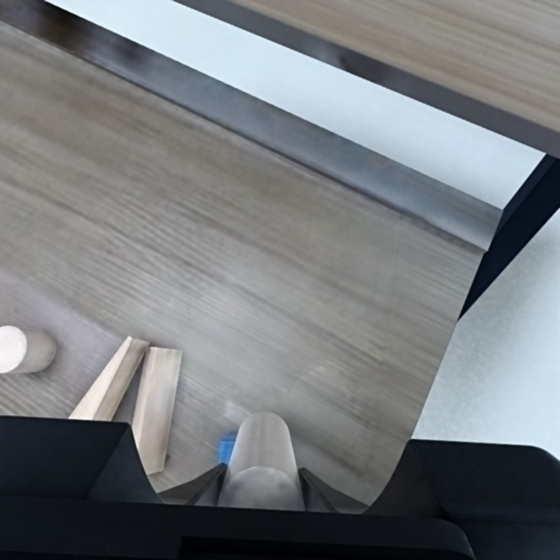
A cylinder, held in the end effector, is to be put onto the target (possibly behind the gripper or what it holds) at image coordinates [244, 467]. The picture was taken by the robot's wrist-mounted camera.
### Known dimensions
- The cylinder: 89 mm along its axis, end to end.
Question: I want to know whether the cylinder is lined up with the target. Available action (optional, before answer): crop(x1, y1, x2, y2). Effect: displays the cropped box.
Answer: crop(180, 360, 370, 550)
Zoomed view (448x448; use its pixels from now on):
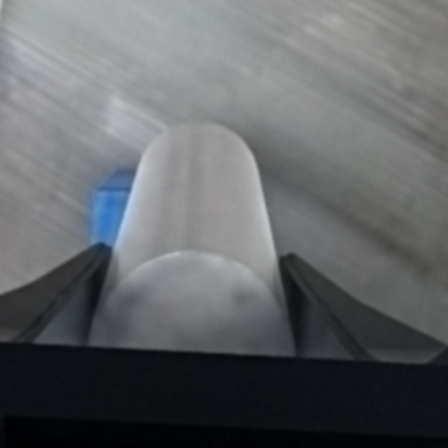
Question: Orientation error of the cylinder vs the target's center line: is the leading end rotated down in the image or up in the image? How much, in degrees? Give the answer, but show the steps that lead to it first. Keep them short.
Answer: Leading end at (197, 183)
50 mm back along its center line: (194, 261)
If it were straight, that would be at (175, 233)
The difference has a component of 27.7 px down in the image
At about 6.01 px/mm, that's 27.7 / 6.01 = 4.6 mm
Its back end leans asin(4.6 / 50) = 5° that way, so its leading end points up in the image
Final answer: 5° up
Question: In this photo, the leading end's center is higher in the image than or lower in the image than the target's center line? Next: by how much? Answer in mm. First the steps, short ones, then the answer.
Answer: Leading end at (197, 183), target at (151, 254)
Gap along the axis ≈ 4.7 mm
Pushed straight on, it lands at (199, 180)
Its miss has a component of 74.4 px up in the image
Scale that way ≈ 4.5 px/mm
Offset = 74.4 / 4.5 = 16.5 mm
Final answer: 16.5 mm higher
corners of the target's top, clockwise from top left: (92, 189), (213, 189), (213, 321), (88, 321)
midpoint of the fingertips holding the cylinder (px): (188, 269)
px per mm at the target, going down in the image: 4.6
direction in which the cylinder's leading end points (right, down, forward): [-0.03, 0.14, 0.99]
